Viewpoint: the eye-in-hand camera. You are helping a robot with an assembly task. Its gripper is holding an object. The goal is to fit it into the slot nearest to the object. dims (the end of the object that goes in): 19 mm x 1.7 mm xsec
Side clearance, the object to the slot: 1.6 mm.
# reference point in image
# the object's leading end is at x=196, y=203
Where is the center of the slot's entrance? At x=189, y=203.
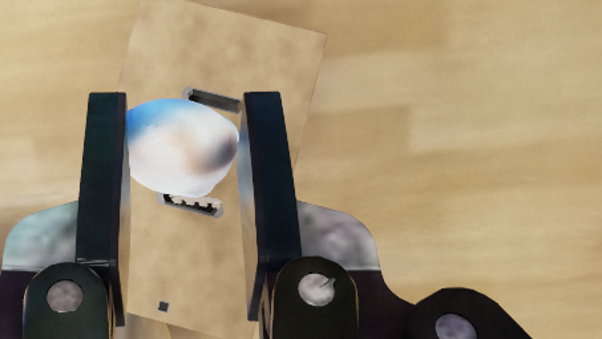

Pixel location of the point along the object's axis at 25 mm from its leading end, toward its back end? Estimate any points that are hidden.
x=194, y=196
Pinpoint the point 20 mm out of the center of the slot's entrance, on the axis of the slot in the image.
x=190, y=205
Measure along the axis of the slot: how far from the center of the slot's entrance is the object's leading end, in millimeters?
Can't tell exactly when looking along the axis: probably 2 to 32 mm. A side view would help.
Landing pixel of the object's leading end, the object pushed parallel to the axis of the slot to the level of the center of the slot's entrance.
x=196, y=202
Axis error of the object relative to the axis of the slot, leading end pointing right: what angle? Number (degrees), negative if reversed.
3
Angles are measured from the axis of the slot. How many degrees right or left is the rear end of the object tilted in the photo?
3° left.
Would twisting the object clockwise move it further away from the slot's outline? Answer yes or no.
No
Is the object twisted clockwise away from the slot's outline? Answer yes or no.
No
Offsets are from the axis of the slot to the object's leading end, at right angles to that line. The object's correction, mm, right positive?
-3 mm
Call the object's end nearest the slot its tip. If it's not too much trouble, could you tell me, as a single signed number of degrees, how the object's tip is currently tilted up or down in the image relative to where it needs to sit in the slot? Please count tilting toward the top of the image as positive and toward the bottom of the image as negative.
-8°
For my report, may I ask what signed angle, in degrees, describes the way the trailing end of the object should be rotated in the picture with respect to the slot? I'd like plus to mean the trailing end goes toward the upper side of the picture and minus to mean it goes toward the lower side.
-8°
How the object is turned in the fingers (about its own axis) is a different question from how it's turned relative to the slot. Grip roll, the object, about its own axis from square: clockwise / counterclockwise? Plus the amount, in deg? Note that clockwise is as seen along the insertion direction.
8° clockwise
